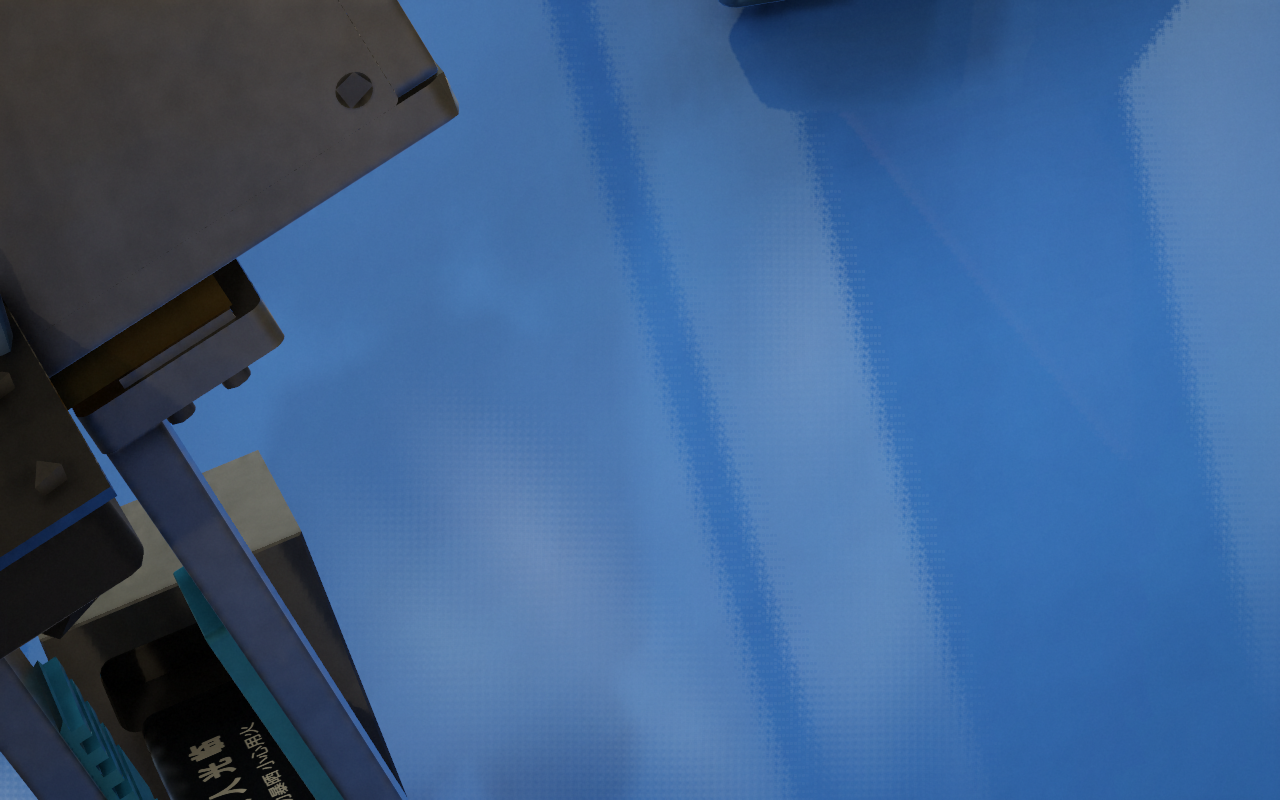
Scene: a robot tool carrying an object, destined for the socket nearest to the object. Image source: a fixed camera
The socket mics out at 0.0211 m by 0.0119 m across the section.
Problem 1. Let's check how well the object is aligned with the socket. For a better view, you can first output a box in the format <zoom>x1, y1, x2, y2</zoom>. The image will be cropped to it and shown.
<zoom>30, 400, 430, 800</zoom>
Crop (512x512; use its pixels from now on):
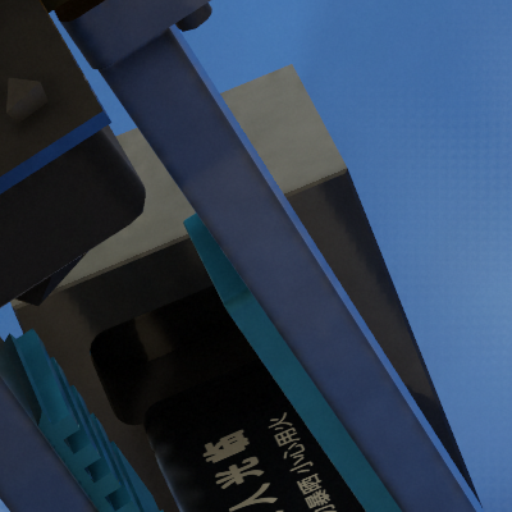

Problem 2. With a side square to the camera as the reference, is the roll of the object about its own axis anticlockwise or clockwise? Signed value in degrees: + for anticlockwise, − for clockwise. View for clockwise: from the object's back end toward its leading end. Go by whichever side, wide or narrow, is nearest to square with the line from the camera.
-3.8

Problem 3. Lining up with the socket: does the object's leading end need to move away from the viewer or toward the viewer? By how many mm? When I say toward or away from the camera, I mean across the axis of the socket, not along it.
toward, 7.2 mm

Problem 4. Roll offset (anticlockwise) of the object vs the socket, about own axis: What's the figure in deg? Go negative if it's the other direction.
-0.3

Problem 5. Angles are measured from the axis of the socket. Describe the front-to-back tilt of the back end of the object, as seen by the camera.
Leaning away from the camera

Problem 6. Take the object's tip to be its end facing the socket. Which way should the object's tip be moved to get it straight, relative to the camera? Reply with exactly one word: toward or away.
away

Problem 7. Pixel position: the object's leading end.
(234, 408)

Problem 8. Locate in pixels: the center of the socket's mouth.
(191, 348)

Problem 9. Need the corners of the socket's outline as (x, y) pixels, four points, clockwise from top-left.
(82, 339), (262, 264), (299, 358), (121, 432)

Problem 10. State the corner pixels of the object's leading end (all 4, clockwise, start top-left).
(134, 406), (304, 333), (333, 409), (165, 482)

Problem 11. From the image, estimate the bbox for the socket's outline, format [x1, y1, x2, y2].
[82, 264, 299, 432]

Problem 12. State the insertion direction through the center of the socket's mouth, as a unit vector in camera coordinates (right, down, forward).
[-0.23, -0.29, 0.93]

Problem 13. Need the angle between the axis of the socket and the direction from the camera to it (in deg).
21.9°

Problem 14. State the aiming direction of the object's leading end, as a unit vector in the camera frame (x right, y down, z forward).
[-0.33, -0.45, 0.83]

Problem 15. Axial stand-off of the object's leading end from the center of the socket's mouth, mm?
3.1 mm

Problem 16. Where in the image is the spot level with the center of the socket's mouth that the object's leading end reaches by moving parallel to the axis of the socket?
(230, 398)

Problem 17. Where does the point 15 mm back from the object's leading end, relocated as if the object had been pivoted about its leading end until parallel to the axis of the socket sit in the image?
(255, 457)
